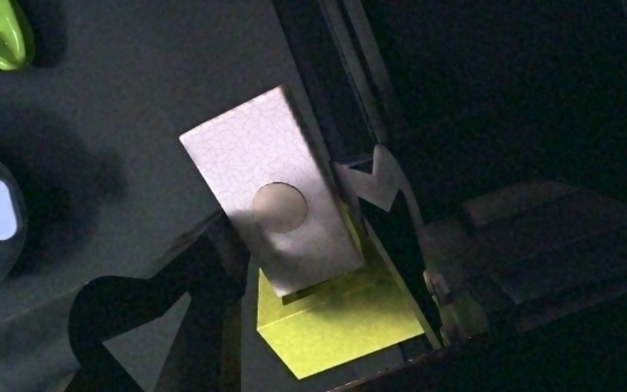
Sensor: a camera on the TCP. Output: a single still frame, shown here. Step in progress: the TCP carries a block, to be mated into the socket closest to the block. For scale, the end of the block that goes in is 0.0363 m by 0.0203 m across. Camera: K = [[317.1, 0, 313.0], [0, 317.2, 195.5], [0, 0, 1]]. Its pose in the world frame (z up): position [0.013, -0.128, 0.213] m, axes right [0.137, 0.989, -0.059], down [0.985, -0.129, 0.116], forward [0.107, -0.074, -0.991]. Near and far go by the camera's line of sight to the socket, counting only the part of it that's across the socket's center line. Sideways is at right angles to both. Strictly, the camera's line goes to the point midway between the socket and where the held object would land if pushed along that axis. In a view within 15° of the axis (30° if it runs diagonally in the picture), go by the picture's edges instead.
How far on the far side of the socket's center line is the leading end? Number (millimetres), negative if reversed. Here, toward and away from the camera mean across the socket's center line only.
-2.2
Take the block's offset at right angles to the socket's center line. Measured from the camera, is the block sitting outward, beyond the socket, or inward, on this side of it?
Inward
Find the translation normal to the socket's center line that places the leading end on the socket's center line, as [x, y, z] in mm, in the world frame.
[-0.7, -0.9, -1.9]
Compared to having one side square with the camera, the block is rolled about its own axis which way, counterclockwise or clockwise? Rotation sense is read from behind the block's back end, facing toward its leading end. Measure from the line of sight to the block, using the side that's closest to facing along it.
clockwise
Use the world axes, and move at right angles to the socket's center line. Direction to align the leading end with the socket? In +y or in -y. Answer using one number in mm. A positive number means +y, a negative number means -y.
-0.9
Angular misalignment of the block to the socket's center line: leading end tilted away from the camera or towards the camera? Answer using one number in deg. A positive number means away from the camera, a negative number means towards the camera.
-9
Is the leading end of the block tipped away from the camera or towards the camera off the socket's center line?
towards
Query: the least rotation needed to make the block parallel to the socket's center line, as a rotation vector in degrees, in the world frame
[-3, 8, -1]
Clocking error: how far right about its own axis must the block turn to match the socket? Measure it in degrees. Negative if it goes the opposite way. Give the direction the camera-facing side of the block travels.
4
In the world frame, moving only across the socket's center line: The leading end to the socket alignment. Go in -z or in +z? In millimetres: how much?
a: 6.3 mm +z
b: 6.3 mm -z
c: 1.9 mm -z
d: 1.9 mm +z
c
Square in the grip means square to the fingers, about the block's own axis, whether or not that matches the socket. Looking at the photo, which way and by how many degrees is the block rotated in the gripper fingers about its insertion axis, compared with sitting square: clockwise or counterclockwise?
clockwise, 6°
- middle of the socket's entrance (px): (321, 270)
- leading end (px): (321, 267)
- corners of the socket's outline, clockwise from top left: (280, 269), (357, 237), (370, 271), (282, 306)
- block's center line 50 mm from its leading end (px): (263, 160)
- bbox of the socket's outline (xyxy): [280, 237, 370, 306]
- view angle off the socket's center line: 48 deg
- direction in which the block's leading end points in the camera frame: [0.42, 0.84, 0.35]
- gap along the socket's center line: 3.3 mm
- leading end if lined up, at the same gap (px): (318, 264)
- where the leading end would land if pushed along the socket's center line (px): (324, 273)
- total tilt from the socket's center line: 9 deg
